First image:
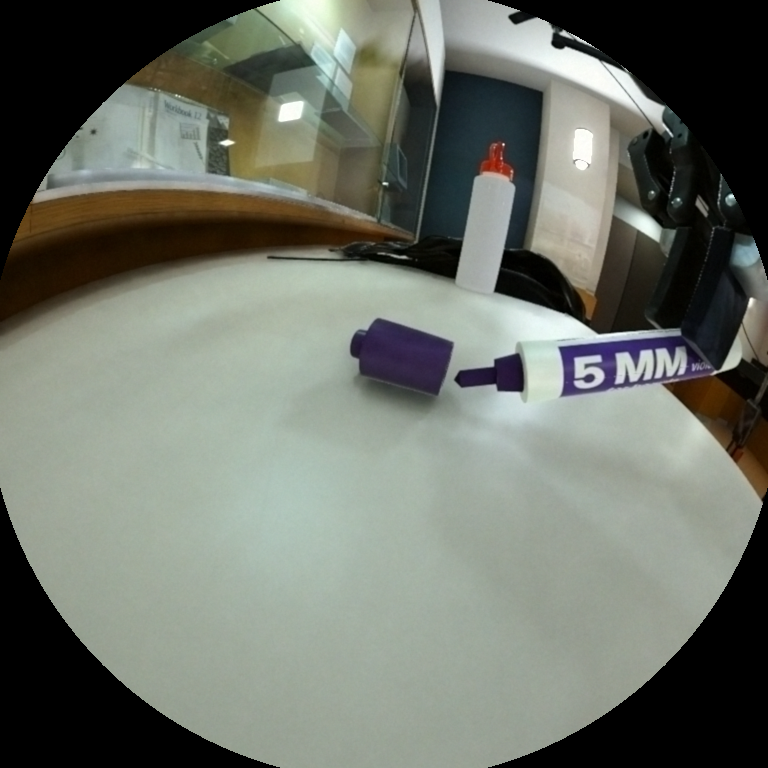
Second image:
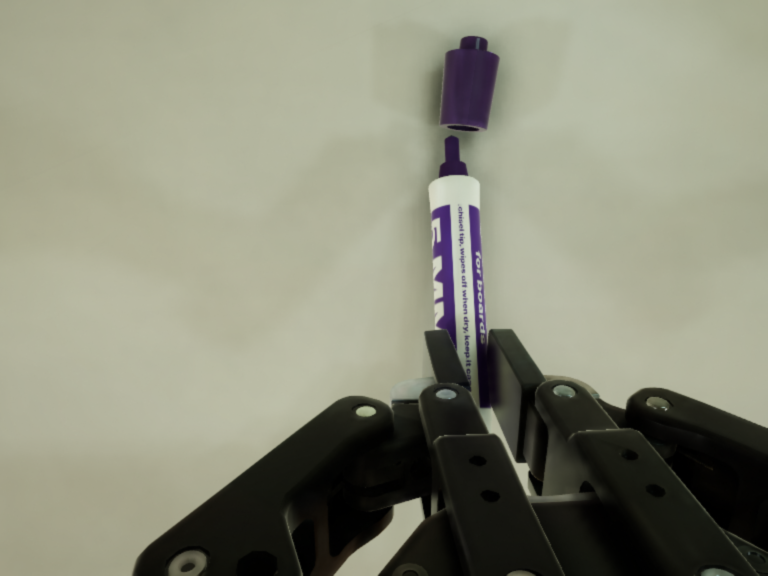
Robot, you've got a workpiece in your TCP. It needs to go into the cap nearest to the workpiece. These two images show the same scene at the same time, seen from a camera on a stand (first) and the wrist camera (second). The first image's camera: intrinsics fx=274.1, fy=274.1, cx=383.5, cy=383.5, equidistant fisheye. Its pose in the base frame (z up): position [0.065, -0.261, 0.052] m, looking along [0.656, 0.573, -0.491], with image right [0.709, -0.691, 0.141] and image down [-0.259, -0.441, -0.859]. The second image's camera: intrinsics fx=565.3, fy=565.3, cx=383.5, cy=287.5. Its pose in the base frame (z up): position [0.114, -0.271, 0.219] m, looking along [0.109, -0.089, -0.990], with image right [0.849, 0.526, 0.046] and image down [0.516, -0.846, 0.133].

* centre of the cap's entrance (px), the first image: (447, 369)
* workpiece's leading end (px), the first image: (453, 379)
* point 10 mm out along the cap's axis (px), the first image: (479, 380)
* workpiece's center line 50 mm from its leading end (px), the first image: (616, 361)
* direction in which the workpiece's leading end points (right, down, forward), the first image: [-0.94, 0.10, 0.32]
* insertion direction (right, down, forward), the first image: [-0.93, -0.30, 0.23]
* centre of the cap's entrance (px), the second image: (463, 128)
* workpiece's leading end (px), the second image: (451, 135)
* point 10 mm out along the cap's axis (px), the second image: (459, 157)
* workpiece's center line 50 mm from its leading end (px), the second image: (458, 273)
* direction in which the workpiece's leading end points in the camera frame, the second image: [-0.01, -0.97, 0.25]
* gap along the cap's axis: 3 mm
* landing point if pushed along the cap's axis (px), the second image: (452, 127)
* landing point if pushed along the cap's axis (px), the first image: (444, 377)
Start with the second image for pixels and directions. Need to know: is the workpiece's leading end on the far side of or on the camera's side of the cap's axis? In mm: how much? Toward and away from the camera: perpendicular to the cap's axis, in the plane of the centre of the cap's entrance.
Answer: 0 mm
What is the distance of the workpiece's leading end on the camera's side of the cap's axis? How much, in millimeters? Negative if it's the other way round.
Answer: 0
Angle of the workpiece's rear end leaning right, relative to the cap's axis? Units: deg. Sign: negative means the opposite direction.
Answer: +9
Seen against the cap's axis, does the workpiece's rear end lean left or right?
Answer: right
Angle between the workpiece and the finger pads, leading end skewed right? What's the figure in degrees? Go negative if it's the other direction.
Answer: +1
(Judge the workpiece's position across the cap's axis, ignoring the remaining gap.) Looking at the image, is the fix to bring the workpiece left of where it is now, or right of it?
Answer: The fix is to bring it right.
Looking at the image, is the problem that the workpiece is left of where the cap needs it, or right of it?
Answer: It's left of it.
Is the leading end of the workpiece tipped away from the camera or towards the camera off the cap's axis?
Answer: away
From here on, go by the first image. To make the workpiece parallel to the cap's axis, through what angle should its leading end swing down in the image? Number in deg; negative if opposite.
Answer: -23
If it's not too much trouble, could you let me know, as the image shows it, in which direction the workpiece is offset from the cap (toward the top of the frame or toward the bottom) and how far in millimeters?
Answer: Toward the bottom of the frame, 2 mm
